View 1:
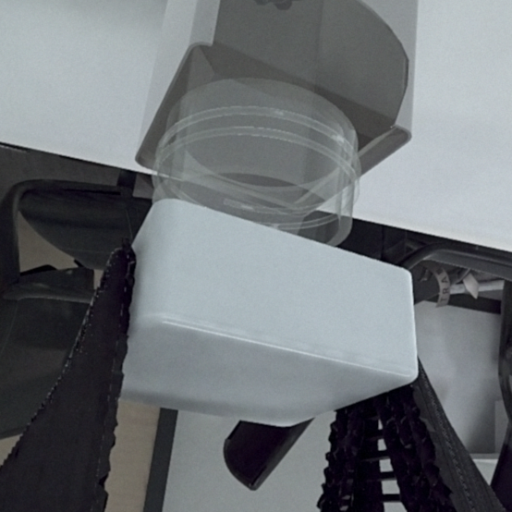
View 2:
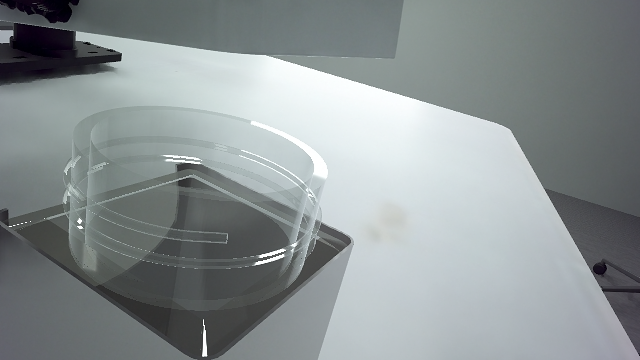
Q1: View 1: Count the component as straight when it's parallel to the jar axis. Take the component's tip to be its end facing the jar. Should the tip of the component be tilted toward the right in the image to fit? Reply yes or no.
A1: yes

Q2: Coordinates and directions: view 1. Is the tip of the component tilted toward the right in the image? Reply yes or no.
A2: no

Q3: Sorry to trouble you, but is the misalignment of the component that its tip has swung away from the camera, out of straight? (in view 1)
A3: Yes

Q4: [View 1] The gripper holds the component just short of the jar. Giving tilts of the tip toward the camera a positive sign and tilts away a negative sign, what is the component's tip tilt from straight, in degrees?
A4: -8°

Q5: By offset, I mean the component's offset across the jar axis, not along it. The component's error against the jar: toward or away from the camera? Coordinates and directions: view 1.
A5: Toward

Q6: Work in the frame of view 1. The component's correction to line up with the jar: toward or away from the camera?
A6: Away
